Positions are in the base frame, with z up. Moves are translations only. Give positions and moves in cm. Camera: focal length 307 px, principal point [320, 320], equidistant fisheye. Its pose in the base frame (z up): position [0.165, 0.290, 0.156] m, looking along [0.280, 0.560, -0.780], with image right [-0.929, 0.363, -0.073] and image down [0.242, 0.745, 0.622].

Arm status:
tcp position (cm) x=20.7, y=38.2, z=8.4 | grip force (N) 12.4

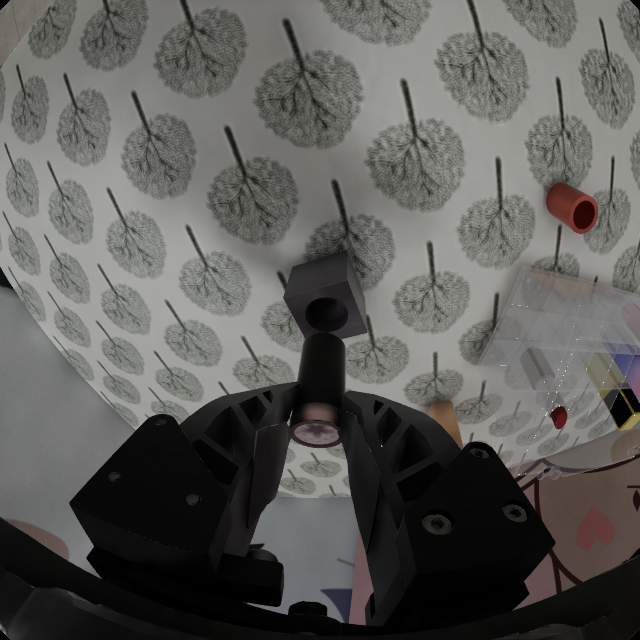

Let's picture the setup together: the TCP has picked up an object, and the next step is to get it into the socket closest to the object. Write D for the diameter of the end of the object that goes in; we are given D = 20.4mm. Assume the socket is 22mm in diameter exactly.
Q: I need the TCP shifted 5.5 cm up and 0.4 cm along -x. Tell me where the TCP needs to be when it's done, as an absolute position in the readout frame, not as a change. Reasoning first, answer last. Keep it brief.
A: Now at x=20.7, y=38.2, z=8.4
Move by x=-0.4, y=0.0, z=5.5
x: 20.7 - 0.4 = 20.3
y: 38.2 + 0.0 = 38.2
z: 8.4 + 5.5 = 13.9
So: x=20.3, y=38.2, z=13.9
